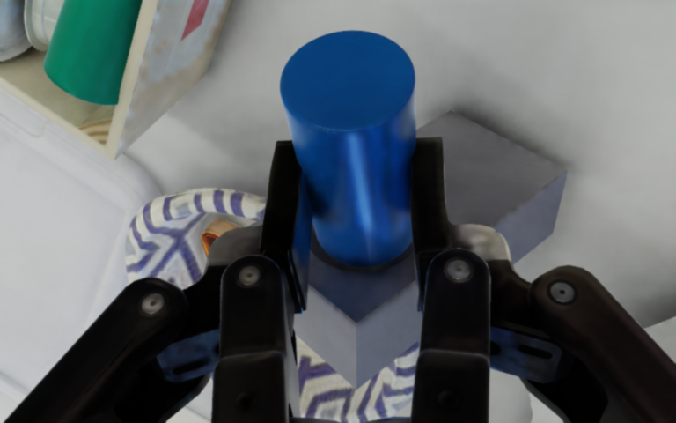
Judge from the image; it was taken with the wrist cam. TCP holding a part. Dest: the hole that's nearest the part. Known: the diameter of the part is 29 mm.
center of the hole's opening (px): (362, 230)
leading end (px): (365, 223)
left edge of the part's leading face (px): (315, 224)
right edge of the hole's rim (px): (419, 231)
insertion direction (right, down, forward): [0.02, 0.76, 0.65]
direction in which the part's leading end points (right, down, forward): [0.10, 0.53, 0.84]
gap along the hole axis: 5.9 mm
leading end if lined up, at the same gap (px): (362, 215)
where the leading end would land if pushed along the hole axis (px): (365, 238)
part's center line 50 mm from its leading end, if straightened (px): (366, 66)
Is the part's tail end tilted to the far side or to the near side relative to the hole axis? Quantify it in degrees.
near side, 17 degrees
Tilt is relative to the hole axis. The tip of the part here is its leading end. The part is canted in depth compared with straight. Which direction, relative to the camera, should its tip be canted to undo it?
Toward the camera
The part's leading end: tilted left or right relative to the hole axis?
right
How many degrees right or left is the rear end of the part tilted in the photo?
4° left.
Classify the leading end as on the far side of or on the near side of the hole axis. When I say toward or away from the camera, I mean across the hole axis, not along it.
near side
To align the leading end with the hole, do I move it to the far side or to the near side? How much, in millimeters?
far side, 3.2 mm
